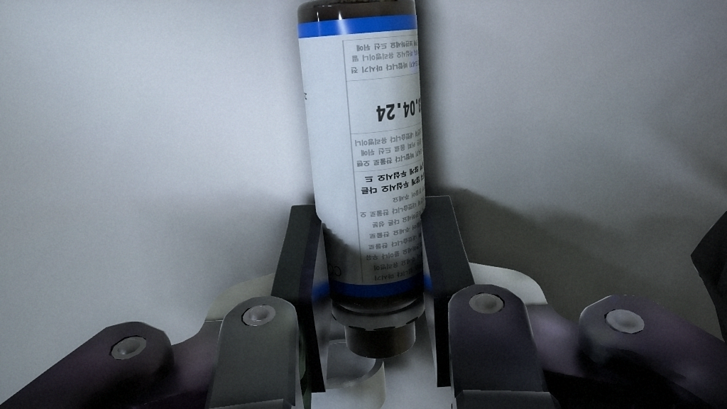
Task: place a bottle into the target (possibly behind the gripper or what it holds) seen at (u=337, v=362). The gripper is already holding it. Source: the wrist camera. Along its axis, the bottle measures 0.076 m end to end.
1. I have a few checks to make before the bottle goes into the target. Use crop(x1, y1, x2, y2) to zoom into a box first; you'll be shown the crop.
crop(170, 9, 570, 409)
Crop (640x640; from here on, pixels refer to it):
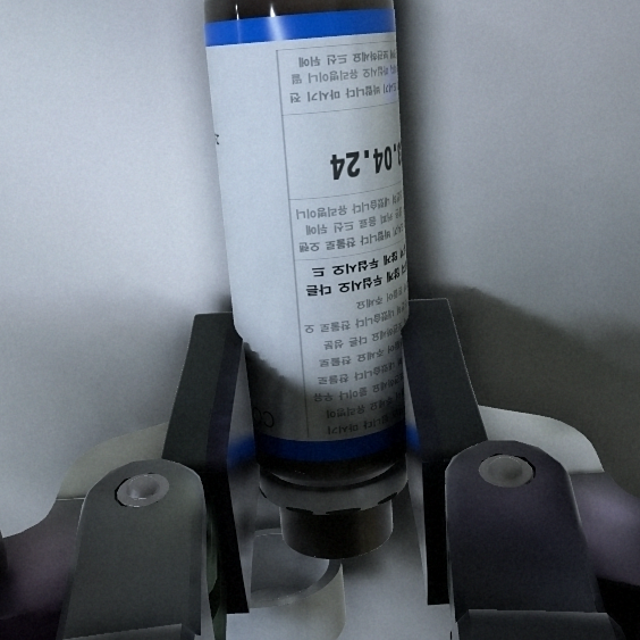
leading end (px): (337, 530)
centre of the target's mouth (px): (268, 565)
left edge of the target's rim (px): (207, 572)
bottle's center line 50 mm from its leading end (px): (311, 193)
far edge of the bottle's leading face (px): (332, 504)
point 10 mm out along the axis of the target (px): (260, 503)
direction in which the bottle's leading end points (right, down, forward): [0.08, 0.96, 0.28]
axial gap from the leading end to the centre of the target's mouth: 3.5 mm
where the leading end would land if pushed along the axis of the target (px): (339, 551)
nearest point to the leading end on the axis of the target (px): (265, 543)
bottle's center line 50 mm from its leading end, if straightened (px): (302, 193)

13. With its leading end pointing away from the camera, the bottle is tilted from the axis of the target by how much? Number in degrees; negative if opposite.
0

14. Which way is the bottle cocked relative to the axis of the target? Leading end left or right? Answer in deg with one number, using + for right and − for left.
-1

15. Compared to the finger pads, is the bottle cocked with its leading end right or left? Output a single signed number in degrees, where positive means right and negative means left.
0

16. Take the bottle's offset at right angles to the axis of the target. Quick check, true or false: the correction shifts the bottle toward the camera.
True

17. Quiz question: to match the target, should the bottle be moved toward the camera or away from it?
Toward it
